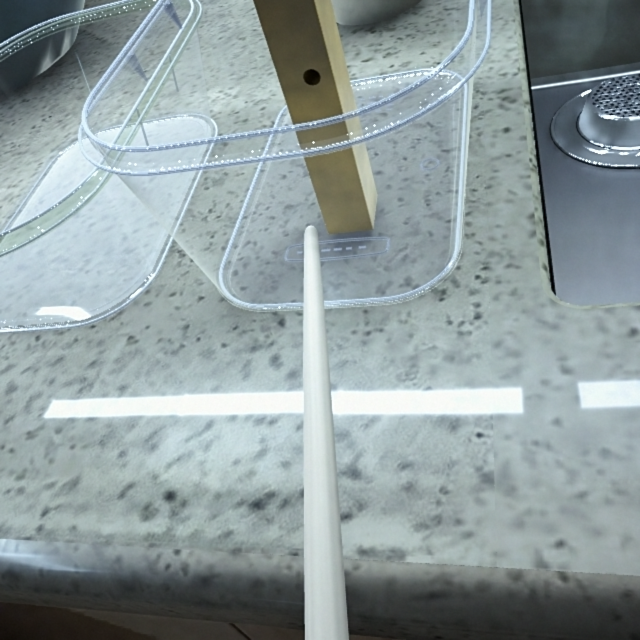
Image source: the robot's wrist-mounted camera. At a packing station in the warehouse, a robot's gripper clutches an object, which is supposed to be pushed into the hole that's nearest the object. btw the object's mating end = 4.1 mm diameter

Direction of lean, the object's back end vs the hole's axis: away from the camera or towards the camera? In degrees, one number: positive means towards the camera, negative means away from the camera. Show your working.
Leading end at [310, 228]
50 mm back along its center line: [316, 357]
If it were straight, that would be at [278, 379]
The difference has a component of 25.2 px towards the camera
At about 2.75 px/mm, that's 25.2 / 2.75 = 9.2 mm
Its back end leans asin(9.2 / 50) = 11° that way, so its leading end points away from the camera
Answer: 11
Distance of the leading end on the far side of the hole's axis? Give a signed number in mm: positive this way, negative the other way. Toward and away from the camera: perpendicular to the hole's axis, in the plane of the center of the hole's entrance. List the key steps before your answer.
Leading end at [310, 228], hole at [311, 77]
Gap along the axis ≈ 61.9 mm
Pushed straight in, it lands at [337, 104]
Its miss has a component of 19.8 px away from the camera
Scale that way ≈ 2.8 px/mm
Offset = 19.8 / 2.8 = 7.1 mm
Answer: 7.1
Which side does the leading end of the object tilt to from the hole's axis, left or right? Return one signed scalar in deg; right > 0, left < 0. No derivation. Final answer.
-7
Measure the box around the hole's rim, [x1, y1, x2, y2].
[303, 69, 320, 85]
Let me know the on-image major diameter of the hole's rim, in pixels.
18
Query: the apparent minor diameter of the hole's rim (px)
16
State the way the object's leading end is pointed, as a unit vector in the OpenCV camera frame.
[-0.03, -0.65, 0.76]
